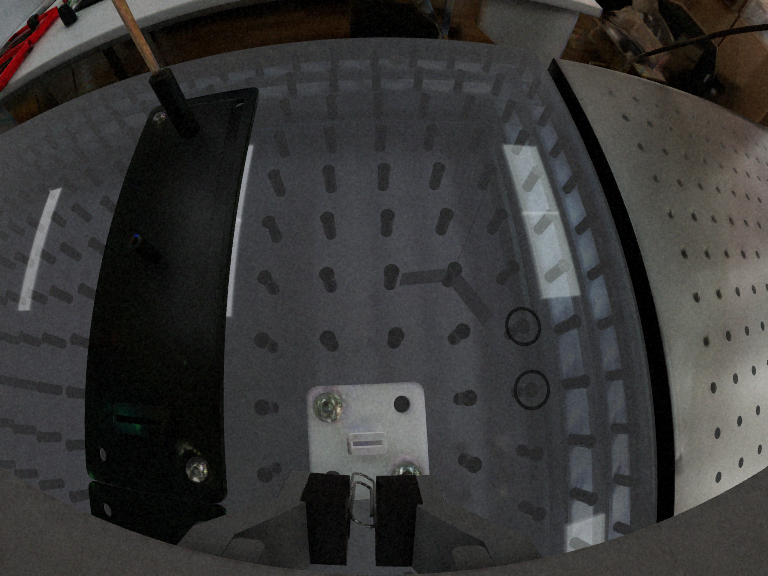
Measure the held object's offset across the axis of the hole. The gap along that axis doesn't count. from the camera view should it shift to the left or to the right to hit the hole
to the right
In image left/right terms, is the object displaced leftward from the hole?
Yes
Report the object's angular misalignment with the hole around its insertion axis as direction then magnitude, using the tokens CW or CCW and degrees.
CW 29.6
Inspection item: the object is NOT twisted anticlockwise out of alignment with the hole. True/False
True
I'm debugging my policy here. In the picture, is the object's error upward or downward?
Downward
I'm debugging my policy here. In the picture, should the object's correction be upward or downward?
Upward
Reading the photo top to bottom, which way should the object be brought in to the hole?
Toward the top
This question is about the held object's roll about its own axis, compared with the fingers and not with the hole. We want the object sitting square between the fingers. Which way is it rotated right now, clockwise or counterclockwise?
Right now it's rotated clockwise, by 25.3°.
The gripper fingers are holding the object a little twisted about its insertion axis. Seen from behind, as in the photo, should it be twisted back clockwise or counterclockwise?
Counterclockwise
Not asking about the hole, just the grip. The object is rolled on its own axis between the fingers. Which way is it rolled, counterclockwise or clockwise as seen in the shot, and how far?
Clockwise, 25.3°
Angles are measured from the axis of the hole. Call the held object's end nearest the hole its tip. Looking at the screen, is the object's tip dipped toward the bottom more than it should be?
No
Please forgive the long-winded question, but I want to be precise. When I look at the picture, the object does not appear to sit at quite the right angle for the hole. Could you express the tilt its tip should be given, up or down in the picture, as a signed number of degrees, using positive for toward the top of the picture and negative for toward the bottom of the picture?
-7.4°
